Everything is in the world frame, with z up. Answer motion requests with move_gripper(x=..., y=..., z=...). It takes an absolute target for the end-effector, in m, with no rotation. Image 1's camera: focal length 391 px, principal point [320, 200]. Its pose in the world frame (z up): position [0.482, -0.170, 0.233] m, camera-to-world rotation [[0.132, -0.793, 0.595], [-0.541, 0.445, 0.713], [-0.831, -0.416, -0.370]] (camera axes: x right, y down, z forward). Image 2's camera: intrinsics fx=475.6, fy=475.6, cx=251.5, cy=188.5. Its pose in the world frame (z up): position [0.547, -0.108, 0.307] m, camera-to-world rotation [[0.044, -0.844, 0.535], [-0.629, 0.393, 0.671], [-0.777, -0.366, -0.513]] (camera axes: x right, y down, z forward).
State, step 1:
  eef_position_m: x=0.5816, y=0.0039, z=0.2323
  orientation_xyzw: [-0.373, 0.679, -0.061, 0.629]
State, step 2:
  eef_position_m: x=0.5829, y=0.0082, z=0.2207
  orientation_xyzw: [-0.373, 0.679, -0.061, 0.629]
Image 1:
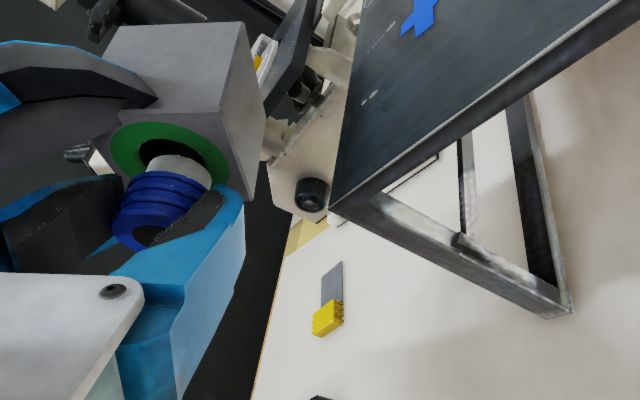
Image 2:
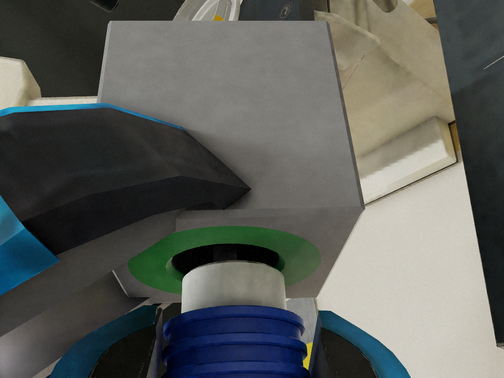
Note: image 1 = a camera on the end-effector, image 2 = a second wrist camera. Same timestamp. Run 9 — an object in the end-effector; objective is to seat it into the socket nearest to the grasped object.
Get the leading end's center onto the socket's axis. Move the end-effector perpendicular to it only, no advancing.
move_gripper(x=0.5824, y=0.0039, z=0.2270)
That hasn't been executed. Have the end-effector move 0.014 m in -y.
move_gripper(x=0.5829, y=-0.0058, z=0.2207)
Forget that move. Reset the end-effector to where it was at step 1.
move_gripper(x=0.5816, y=0.0039, z=0.2323)
